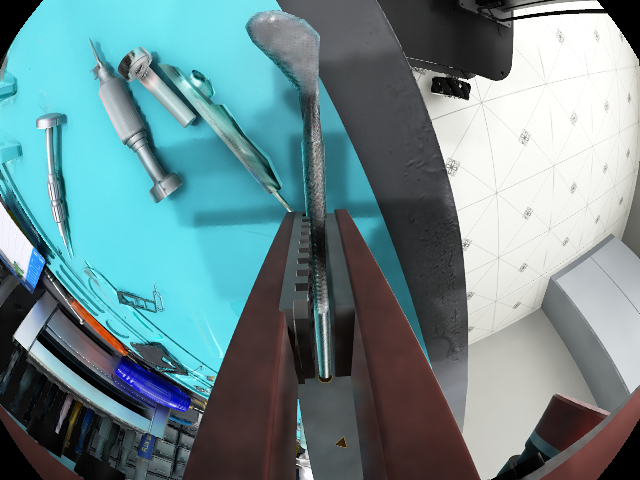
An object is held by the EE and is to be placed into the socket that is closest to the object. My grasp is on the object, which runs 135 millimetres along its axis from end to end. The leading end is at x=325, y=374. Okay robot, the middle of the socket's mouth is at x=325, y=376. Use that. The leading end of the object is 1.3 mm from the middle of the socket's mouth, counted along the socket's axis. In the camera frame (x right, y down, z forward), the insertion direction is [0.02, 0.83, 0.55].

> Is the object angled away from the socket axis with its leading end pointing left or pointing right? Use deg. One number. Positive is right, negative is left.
1.4
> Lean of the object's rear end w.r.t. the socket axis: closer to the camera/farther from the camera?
Farther
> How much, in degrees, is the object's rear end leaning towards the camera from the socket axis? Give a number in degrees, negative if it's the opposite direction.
-4.0
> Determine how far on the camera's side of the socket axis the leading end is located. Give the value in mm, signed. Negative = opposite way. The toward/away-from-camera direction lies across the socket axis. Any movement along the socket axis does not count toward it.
-0.8
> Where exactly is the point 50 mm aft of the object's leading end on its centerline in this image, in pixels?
x=321, y=299
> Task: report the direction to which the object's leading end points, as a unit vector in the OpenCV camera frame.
[0.04, 0.87, 0.49]
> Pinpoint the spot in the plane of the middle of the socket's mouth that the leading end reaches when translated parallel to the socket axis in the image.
x=325, y=375
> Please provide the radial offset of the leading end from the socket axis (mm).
0.8 mm
